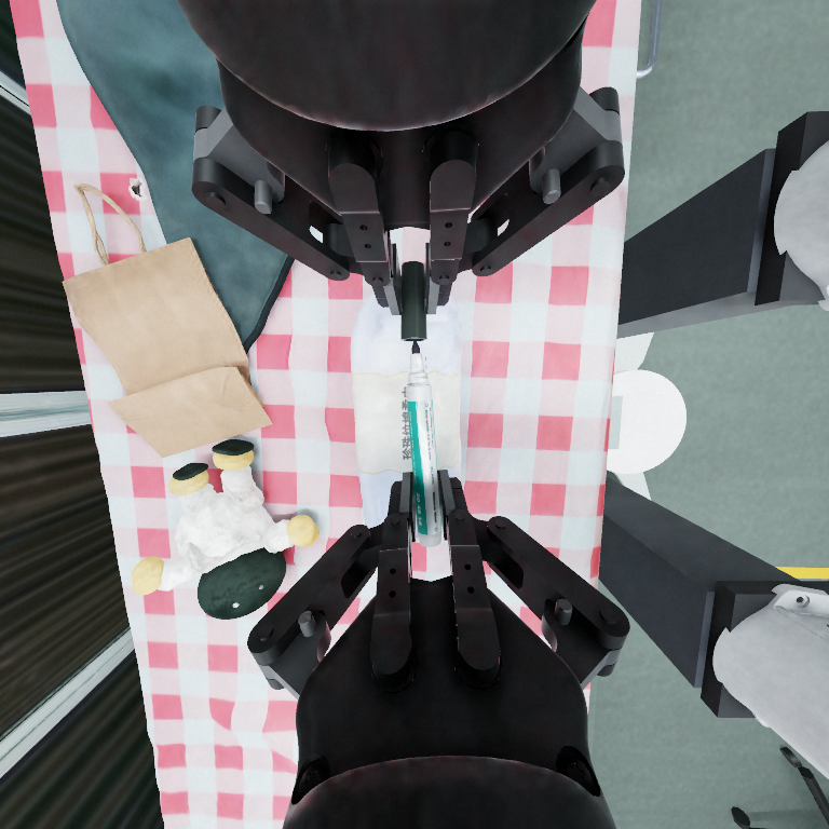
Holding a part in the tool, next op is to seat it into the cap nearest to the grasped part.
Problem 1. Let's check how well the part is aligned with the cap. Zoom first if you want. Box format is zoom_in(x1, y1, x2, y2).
zoom_in(370, 300, 480, 410)
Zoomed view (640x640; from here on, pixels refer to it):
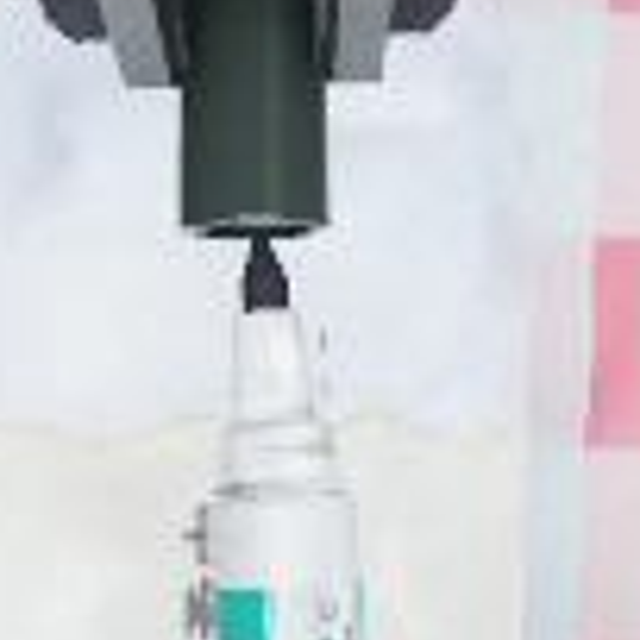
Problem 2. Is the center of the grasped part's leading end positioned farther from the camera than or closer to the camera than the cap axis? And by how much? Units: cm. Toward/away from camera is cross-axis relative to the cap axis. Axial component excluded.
Hard to tell from this view: somewhere between 2.00 cm closer and 0.20 cm farther. A closer look or another angle would help.
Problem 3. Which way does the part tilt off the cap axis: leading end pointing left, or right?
left
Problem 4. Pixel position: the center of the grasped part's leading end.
x=260, y=240
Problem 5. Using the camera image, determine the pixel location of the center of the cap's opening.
x=254, y=231
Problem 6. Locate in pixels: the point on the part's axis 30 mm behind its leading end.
x=283, y=530
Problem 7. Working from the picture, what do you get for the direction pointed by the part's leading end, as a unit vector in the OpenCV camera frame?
[-0.08, -0.99, -0.10]
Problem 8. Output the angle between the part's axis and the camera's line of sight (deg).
81.4 degrees
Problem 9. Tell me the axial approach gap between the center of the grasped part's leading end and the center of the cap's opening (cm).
0.15 cm
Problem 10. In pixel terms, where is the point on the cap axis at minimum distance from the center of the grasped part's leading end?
x=254, y=246
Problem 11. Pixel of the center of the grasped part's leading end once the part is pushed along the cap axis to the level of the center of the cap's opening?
x=260, y=226
